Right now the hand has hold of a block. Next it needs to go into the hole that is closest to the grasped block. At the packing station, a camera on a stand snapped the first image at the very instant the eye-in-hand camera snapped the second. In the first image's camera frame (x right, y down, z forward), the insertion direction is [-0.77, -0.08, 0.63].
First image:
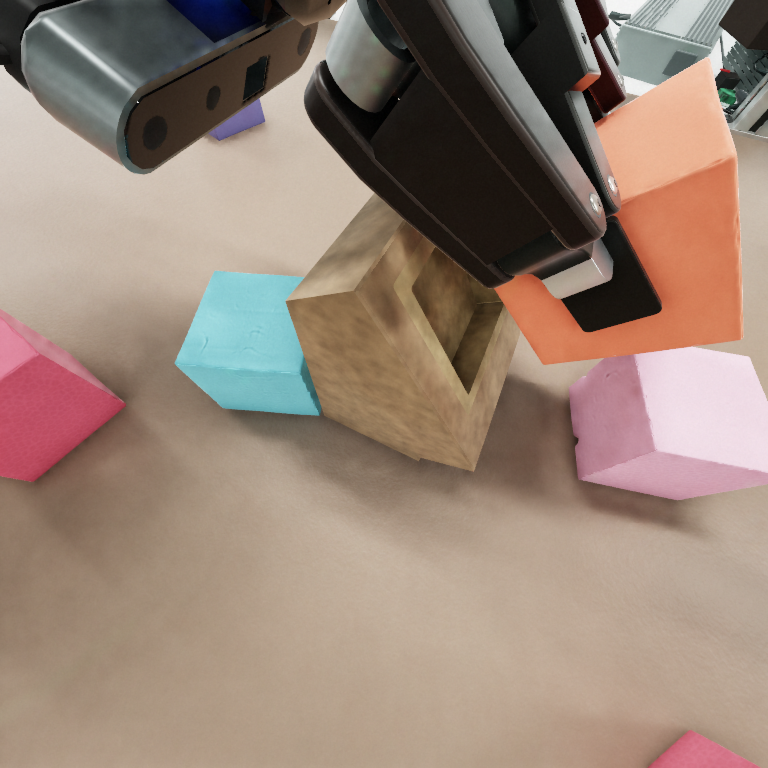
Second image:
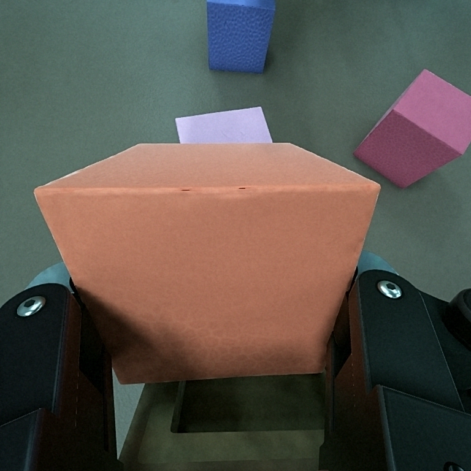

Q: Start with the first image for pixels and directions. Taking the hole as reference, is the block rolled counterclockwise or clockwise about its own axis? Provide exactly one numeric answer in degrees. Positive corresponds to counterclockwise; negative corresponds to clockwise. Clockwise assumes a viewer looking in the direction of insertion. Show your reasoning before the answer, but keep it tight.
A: Across its leading end, its midline runs from (495, 210) to (550, 319)
Matched to the hole, that would run from (495, 210) to (550, 320)
So it's rolled about 1° counterclockwise
Answer: 1
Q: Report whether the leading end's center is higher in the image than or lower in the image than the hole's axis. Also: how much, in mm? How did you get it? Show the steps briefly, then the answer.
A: Leading end at (525, 271), hole at (469, 296)
Gap along the axis ≈ 19.0 mm
Pushed straight in, it lands at (483, 277)
Its miss has a component of 17.8 px up in the image
Scale that way ≈ 2.26 px/mm
Offset = 17.8 / 2.26 = 7.9 mm
Answer: 7.9 mm higher
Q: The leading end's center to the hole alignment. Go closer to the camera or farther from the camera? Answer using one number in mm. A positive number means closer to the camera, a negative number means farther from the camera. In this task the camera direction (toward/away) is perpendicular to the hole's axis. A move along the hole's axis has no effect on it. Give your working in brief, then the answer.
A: The first image: leading end at (525, 271), hole at (469, 296)
The second image: leading end at (222, 305), hole at (263, 348)
Let g be the gap along the axis, d the offset away from the first image's camera, and s the offset downward in the first image
s ≈ -7.9 mm
In the first image it looks 24.1 mm out along the axis: 0.91 g + 0.41 d + 0.01 s = 24.1
In the second image it looks -18.4 mm across the axis (right is positive): -0.92 d + 0.39 s = -18.4
Solving: g = 19.1 mm, d = 16.7 mm
Answer: 16.7
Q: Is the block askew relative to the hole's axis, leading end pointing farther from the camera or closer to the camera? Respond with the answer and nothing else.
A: farther
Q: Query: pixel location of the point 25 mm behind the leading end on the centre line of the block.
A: (591, 248)
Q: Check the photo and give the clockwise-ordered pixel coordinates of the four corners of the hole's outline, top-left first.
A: (472, 184), (504, 301), (467, 398), (410, 288)
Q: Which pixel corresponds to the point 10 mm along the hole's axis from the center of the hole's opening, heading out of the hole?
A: (491, 294)
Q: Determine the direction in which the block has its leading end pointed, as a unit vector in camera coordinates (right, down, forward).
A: [-0.68, 0.09, 0.72]
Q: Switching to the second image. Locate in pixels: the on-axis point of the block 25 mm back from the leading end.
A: (221, 255)
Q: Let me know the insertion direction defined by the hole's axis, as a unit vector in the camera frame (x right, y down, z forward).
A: [-0.05, 0.95, 0.29]
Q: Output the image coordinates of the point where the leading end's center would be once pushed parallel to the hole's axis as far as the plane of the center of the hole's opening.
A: (221, 342)
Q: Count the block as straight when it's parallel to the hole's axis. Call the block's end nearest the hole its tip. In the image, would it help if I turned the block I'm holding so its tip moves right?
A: No
